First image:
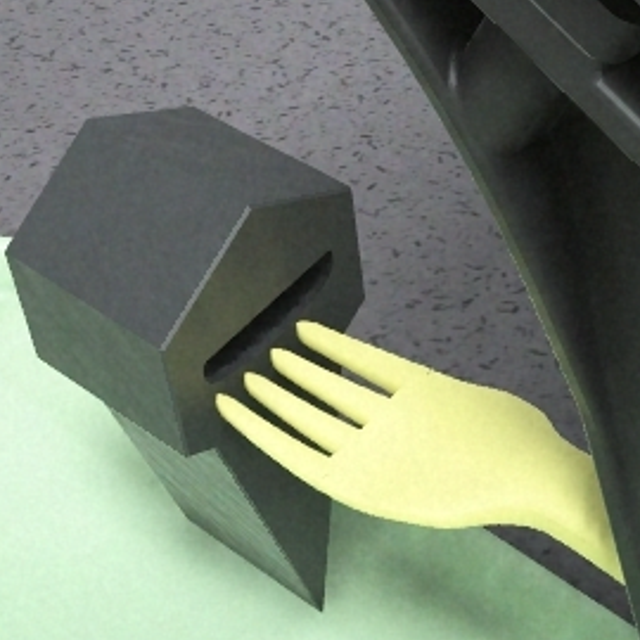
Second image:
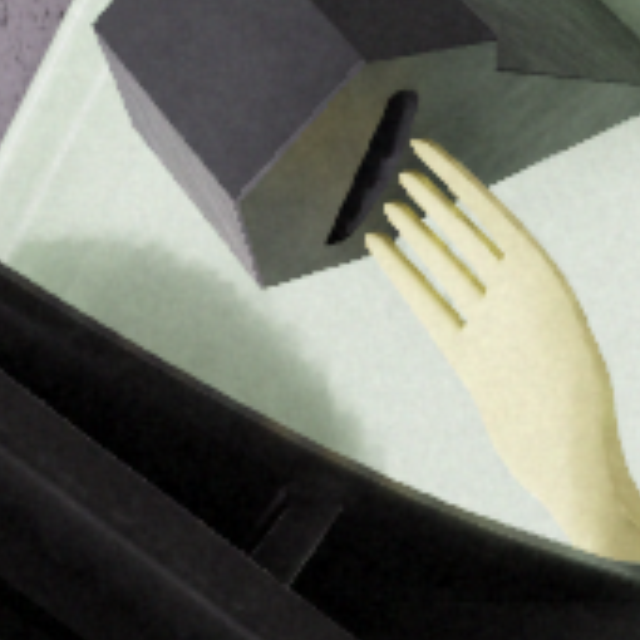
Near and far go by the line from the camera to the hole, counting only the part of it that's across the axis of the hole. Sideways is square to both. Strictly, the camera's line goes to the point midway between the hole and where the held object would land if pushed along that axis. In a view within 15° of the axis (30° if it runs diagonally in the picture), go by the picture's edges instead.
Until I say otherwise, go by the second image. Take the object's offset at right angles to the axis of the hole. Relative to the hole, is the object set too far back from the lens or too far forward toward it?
Too far back from the lens, 6.7 mm.

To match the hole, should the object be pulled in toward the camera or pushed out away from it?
Pulled in

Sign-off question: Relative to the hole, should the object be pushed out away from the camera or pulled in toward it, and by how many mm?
In toward the camera, 6.7 mm
